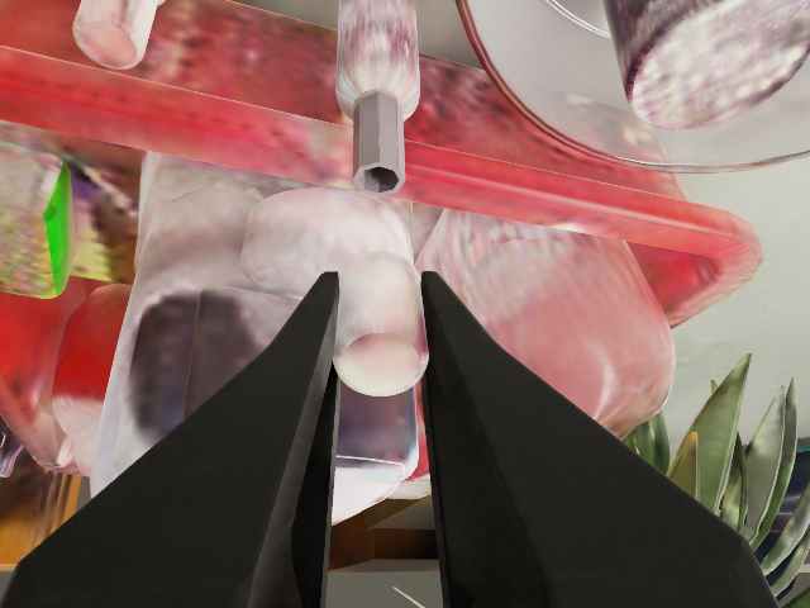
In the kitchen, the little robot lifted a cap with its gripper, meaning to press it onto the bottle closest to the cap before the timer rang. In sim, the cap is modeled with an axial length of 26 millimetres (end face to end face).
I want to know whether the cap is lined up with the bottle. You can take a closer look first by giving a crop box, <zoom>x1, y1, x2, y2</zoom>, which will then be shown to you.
<zoom>120, 10, 520, 410</zoom>
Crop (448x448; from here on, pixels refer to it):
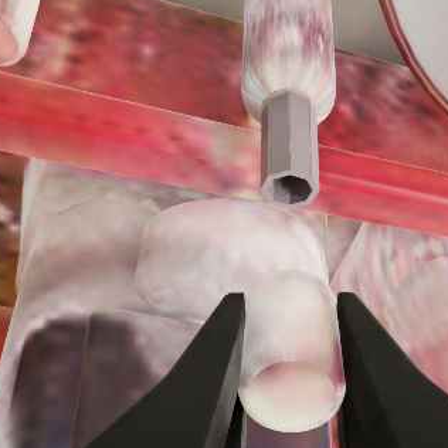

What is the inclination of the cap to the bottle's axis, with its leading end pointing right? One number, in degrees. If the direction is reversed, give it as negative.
1

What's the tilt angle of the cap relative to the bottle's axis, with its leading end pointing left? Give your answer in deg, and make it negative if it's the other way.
-1

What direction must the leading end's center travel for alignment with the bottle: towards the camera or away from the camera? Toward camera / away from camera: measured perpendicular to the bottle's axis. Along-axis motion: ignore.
away

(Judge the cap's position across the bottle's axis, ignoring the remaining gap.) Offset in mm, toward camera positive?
5 mm

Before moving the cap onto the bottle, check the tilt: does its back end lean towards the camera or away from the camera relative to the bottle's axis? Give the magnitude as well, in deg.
28° towards

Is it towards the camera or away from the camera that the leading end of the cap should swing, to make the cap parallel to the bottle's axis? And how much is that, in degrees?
28° towards

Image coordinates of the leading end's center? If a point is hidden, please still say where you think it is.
(292, 306)

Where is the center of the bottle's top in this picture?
(290, 190)

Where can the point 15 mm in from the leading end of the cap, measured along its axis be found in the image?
(292, 353)

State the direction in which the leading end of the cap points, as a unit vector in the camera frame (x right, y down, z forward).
[-0.03, -0.56, 0.83]

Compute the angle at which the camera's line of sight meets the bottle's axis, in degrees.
50

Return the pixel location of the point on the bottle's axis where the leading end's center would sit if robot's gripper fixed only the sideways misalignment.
(291, 319)

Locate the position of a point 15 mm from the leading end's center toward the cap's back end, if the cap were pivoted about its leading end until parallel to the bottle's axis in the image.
(293, 380)

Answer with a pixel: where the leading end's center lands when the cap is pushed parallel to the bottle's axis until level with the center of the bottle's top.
(291, 174)

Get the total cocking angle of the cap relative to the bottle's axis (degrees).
28
